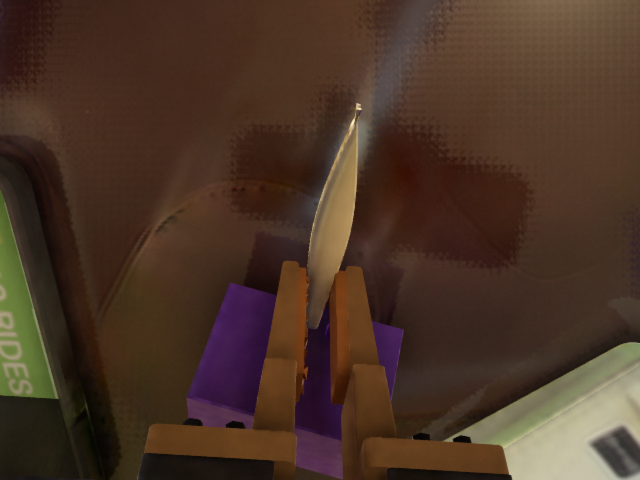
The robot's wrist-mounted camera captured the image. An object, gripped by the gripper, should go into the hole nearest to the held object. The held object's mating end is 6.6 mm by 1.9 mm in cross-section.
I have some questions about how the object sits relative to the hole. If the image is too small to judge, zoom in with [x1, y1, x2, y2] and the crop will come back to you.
[230, 230, 380, 380]
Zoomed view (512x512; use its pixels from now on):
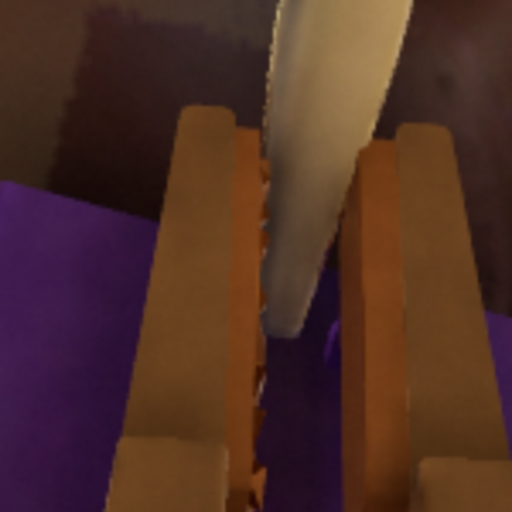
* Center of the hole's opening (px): (381, 355)
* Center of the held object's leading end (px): (272, 329)
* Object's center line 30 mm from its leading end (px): (335, 45)
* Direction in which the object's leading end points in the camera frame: [-0.17, 0.80, 0.58]
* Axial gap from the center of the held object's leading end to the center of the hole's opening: 3.1 mm
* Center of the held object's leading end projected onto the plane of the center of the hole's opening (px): (267, 346)
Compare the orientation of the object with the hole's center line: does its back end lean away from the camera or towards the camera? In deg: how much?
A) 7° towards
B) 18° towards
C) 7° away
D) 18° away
D
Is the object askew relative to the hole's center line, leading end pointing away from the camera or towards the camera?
Towards
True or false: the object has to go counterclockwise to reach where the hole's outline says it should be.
False.
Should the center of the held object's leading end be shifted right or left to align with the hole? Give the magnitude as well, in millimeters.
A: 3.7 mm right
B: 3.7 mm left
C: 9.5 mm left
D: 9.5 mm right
D
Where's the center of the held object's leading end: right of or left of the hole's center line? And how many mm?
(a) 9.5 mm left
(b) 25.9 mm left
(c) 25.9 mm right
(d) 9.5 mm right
a
